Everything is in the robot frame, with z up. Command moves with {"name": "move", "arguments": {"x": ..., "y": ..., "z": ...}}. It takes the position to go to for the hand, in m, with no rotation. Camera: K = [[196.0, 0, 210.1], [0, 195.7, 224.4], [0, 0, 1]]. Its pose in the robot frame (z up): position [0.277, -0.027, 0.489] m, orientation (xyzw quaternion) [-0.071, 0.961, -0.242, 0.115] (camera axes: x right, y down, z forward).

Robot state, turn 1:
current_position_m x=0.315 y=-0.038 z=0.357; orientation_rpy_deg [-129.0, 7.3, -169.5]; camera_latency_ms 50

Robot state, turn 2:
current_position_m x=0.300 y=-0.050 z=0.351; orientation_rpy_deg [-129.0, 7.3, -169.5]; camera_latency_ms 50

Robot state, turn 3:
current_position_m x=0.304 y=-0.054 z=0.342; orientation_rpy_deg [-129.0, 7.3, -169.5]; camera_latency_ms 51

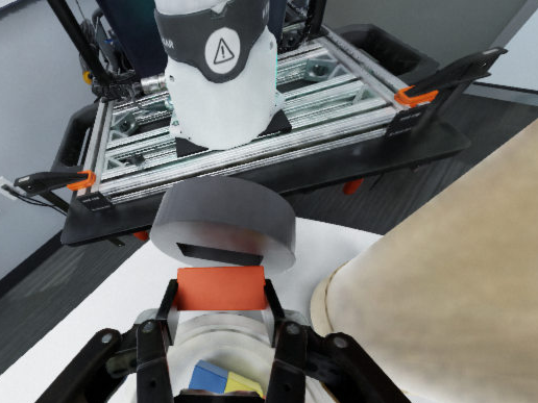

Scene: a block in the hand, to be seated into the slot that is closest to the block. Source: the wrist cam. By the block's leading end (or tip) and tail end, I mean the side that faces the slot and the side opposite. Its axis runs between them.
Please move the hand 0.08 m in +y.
{"name": "move", "arguments": {"x": 0.304, "y": 0.026, "z": 0.342}}
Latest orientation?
[-129.0, 7.3, -169.5]
